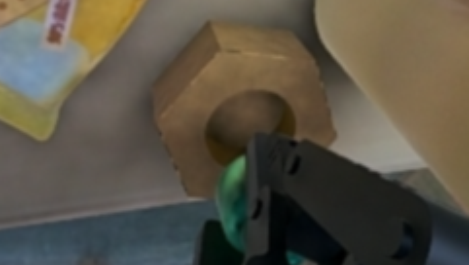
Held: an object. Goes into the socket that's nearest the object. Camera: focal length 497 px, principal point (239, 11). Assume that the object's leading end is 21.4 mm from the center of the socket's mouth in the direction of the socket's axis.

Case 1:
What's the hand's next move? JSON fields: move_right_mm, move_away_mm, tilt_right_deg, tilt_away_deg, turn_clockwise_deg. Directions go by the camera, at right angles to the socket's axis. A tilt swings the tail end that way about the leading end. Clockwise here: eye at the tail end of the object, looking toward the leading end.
{"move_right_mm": 4.6, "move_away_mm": -7.6, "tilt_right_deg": 0, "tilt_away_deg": -1, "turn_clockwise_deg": 0}

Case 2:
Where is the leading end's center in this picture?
(259, 186)

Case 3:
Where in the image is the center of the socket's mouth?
(251, 131)

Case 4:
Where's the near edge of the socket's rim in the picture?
(236, 93)

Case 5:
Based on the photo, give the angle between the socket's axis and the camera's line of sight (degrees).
35 degrees

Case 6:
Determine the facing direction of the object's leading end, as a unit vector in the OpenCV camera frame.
[-0.20, -0.33, 0.92]

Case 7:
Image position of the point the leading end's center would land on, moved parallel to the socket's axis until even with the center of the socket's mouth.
(246, 151)
